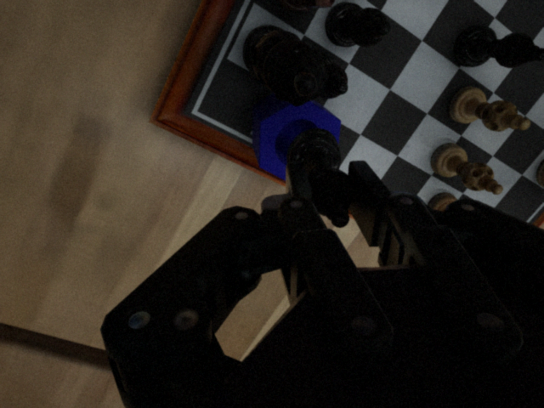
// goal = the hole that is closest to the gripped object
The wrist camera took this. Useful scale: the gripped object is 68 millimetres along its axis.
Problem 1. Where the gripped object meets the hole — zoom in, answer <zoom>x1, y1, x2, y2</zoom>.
<zoom>210, 50, 400, 240</zoom>
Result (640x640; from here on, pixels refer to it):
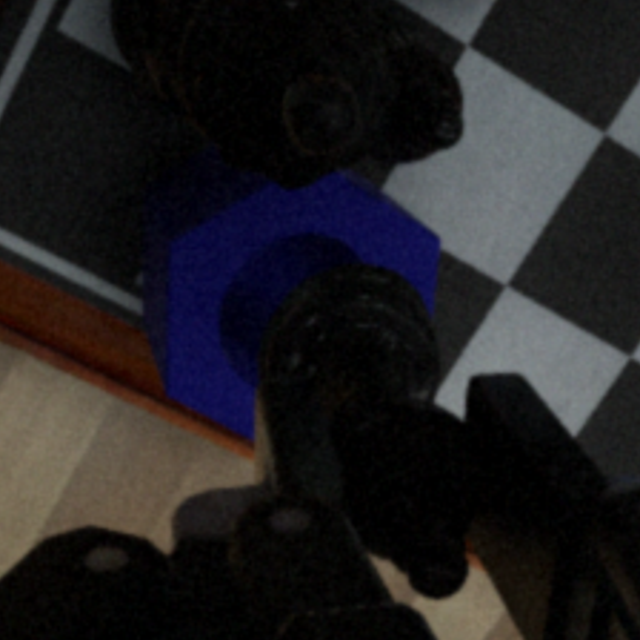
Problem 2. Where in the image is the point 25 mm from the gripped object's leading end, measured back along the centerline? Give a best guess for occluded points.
(376, 418)
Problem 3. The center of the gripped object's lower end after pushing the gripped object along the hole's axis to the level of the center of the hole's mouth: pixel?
(295, 279)
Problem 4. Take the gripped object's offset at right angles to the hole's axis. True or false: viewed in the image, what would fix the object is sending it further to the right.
True
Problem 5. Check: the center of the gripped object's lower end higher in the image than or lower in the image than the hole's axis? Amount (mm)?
7.7 mm higher
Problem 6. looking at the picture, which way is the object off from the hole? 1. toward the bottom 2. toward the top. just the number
2
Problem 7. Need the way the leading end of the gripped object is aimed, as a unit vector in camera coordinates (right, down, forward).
[-0.05, -0.48, 0.88]
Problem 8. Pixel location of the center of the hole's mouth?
(302, 318)
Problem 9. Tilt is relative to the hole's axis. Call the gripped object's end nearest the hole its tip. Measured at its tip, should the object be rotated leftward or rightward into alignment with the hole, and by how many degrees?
Leftward, 5°
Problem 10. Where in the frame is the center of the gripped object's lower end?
(350, 354)
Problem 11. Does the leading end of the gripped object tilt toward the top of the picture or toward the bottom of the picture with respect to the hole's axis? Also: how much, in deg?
2 degrees up
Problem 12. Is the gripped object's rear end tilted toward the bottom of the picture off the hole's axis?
Yes
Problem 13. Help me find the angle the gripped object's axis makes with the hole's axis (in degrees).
6
